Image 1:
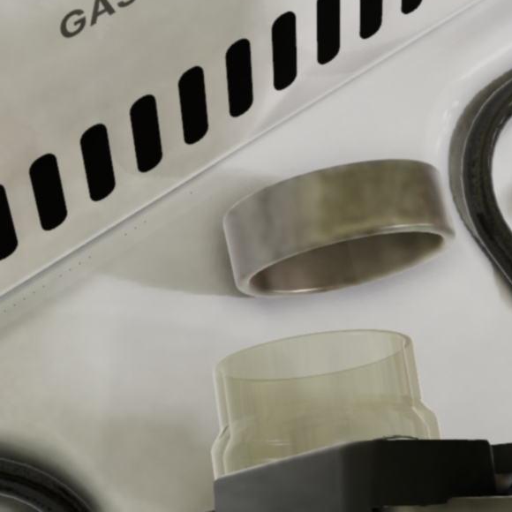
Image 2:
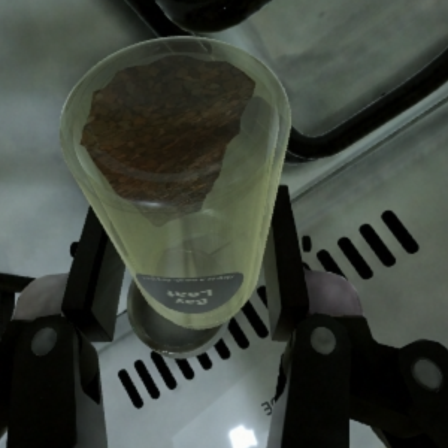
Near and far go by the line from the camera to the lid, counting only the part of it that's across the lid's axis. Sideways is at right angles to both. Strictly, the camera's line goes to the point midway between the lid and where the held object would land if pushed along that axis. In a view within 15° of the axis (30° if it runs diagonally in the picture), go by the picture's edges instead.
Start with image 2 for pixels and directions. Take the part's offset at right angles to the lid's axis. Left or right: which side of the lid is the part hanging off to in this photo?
right
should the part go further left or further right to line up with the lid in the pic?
further left
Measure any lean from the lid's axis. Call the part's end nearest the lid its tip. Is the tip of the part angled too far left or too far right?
Too far left
